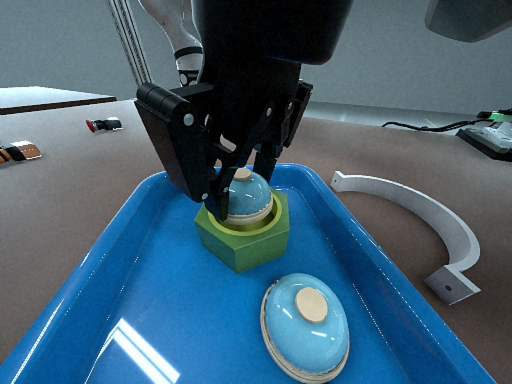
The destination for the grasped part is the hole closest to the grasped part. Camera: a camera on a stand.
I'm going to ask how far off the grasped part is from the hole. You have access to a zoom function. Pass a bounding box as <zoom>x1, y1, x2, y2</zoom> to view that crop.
<zoom>160, 150, 280, 270</zoom>
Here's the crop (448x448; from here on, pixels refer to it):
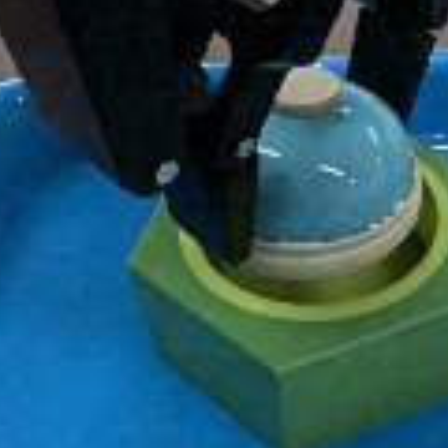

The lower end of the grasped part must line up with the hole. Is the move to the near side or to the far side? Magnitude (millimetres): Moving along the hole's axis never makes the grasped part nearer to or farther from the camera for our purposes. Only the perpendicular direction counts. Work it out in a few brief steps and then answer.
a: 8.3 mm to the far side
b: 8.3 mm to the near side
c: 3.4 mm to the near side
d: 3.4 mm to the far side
Leading end at [307, 196], hole at [318, 208]
Gap along the axis ≈ 1.9 mm
Pushed straight in, it lands at [308, 201]
Its miss has a component of 7.6 px to the far side
Scale that way ≈ 2.24 px/mm
Offset = 7.6 / 2.24 = 3.4 mm
So: c

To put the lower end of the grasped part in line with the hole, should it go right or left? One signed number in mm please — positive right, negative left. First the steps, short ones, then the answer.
Leading end at [307, 196], hole at [318, 208]
Gap along the axis ≈ 1.9 mm
Pushed straight in, it lands at [308, 201]
Its miss has a component of 9.9 px left
Scale that way ≈ 3.35 px/mm
Offset = 9.9 / 3.35 = 3.0 mm
So: +3.0

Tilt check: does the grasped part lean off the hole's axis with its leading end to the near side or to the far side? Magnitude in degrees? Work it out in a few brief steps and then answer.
If it were straight, the grasped part would be seen about 49° from end-on
It's seen about 49° from end-on
Its top leans 49 - 49 = 0°
So: 0°

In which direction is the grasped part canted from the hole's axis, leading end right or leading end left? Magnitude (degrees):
0°
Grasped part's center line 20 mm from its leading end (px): [305, 142]
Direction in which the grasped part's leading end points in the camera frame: [-0.02, 0.79, 0.61]
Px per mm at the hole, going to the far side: 2.3
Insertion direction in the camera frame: [-0.01, 0.79, 0.61]
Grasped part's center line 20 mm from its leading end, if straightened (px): [304, 142]
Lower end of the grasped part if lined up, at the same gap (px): [318, 203]
